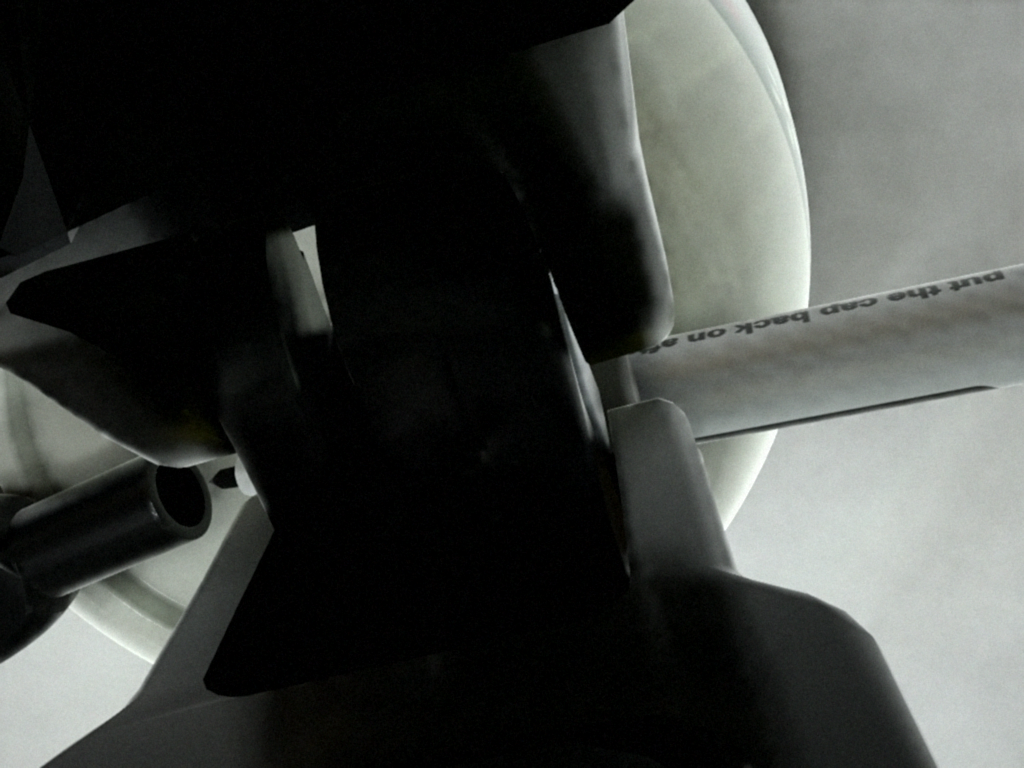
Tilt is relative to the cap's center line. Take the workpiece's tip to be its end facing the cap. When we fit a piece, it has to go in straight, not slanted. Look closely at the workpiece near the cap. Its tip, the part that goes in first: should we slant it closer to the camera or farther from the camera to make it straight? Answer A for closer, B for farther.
B
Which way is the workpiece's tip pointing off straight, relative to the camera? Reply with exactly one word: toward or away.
toward
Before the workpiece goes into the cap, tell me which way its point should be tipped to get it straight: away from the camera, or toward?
Away
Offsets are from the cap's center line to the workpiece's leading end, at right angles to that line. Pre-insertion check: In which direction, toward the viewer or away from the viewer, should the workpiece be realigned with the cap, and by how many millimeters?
Away from the viewer, 1.9 mm
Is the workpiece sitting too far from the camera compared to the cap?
No
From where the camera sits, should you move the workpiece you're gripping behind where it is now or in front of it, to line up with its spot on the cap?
Behind
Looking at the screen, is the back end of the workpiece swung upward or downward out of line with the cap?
downward
